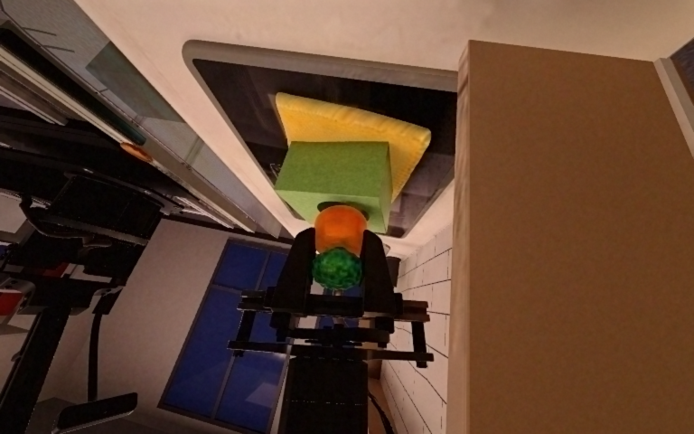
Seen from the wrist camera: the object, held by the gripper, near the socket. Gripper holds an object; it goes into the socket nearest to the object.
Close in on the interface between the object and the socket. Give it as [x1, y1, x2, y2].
[260, 190, 430, 360]
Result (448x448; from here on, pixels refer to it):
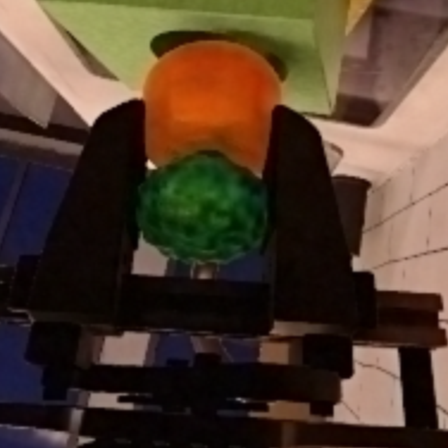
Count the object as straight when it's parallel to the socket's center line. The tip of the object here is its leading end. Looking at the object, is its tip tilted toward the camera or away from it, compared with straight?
away
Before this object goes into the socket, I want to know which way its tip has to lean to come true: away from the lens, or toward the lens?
Toward the lens
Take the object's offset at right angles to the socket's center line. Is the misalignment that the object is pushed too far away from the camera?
No
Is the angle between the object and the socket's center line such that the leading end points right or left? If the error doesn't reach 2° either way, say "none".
left
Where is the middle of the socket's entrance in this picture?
[218, 62]
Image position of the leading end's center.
[214, 80]
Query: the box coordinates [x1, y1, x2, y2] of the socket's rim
[150, 30, 287, 89]
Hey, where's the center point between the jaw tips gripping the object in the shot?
[211, 115]
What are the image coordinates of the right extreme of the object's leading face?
[275, 88]
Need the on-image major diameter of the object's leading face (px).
125 px
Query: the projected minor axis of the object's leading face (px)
80 px
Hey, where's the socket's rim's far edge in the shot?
[213, 84]
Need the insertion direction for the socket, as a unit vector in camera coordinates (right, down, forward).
[0.21, -0.91, 0.35]
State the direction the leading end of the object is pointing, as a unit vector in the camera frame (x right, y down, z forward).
[0.03, -0.76, 0.65]
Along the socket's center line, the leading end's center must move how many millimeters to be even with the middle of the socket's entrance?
8.2 mm
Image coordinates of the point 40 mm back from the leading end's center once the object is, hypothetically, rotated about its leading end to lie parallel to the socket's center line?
[179, 230]
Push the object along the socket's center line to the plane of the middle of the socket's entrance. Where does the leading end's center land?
[220, 52]
